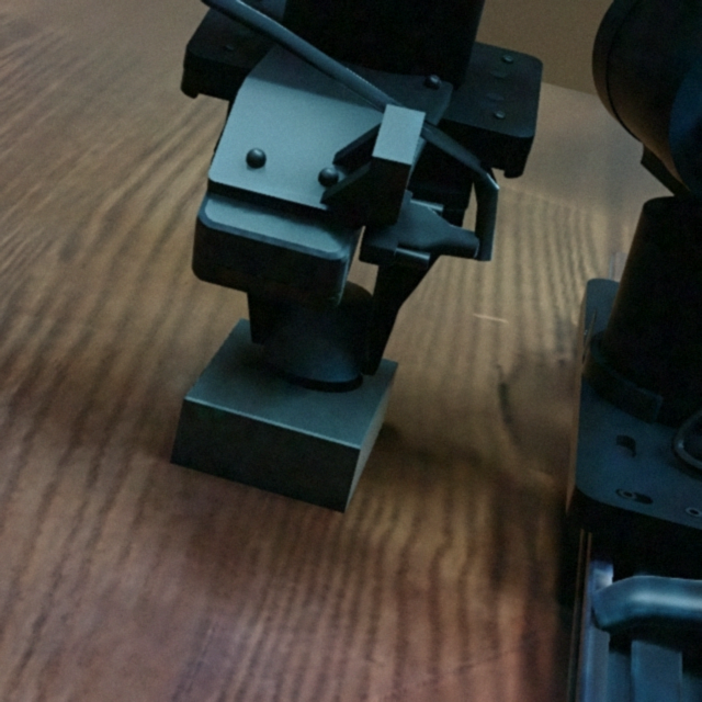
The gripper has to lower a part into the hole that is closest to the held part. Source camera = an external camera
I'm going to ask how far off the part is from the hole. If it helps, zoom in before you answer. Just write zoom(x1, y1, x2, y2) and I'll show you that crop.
zoom(210, 260, 440, 490)
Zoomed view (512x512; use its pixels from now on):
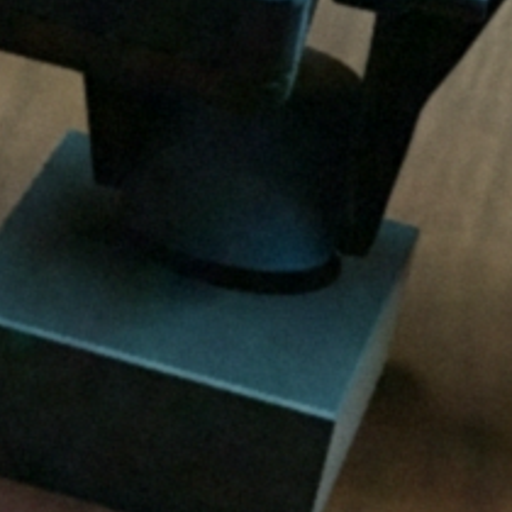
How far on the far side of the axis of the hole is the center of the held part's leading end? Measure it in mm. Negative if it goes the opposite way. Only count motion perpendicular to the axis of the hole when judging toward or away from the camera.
-1.0
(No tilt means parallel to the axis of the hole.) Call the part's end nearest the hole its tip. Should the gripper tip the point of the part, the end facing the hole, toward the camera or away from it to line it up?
Away from it
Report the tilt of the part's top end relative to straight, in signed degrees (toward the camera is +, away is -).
-5°
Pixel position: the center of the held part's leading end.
(222,229)
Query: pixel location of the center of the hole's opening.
(232,244)
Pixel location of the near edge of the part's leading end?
(214,262)
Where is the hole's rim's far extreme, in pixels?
(241,202)
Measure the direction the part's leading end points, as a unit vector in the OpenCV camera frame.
[-0.22, 0.93, 0.29]
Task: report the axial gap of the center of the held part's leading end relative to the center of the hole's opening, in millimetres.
2.3 mm
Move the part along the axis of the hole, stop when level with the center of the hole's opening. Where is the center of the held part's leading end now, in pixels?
(219,243)
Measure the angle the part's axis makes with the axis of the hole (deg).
5°
